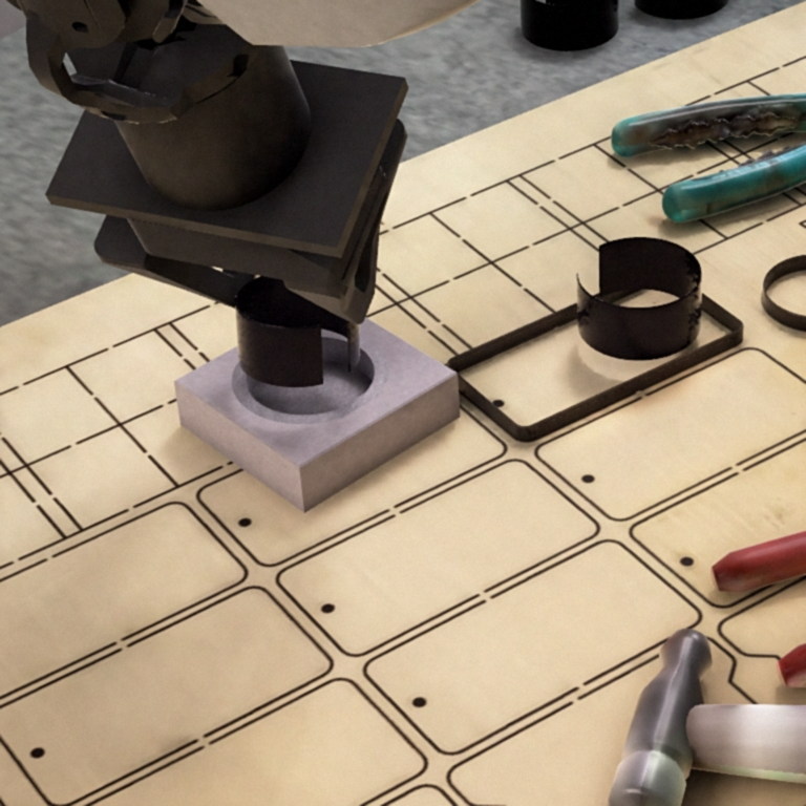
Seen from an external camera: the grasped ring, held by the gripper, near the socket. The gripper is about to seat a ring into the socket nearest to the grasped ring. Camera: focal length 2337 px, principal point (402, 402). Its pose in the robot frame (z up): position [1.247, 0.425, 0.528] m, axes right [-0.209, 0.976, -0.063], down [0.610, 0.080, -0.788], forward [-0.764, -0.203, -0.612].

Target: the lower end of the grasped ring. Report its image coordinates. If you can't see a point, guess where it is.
(299, 356)
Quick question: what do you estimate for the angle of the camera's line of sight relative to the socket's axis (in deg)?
53
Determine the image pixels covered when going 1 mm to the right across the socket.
2.8
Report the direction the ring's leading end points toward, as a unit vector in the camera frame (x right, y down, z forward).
[0.01, 0.86, 0.52]
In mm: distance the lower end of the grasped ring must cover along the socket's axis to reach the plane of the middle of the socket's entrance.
10.0 mm
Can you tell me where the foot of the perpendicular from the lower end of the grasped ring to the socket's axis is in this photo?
(307, 352)
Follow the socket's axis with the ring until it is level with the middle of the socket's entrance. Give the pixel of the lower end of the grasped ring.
(301, 378)
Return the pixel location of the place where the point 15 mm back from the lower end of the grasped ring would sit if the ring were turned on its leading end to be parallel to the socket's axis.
(295, 322)
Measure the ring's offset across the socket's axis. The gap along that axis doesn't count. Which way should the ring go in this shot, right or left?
It should go right.
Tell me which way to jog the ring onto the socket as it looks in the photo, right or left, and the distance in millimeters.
Right, 3.2 millimeters
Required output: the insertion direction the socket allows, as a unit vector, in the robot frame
[0.00, 0.00, -1.00]
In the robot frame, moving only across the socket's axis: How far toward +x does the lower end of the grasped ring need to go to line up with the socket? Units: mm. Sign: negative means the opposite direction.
-2.4
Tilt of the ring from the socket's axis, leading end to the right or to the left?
left
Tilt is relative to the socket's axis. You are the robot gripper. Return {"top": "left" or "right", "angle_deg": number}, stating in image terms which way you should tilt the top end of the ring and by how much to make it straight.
{"top": "left", "angle_deg": 3}
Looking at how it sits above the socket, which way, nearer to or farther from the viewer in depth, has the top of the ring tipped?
Away from the viewer
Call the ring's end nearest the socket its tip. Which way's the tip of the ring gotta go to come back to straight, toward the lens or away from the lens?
Away
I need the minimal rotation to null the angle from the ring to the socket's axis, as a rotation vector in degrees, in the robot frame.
[1, 7, 0]
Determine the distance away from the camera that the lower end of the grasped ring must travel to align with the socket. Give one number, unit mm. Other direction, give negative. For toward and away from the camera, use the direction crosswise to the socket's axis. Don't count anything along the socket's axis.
+1.5
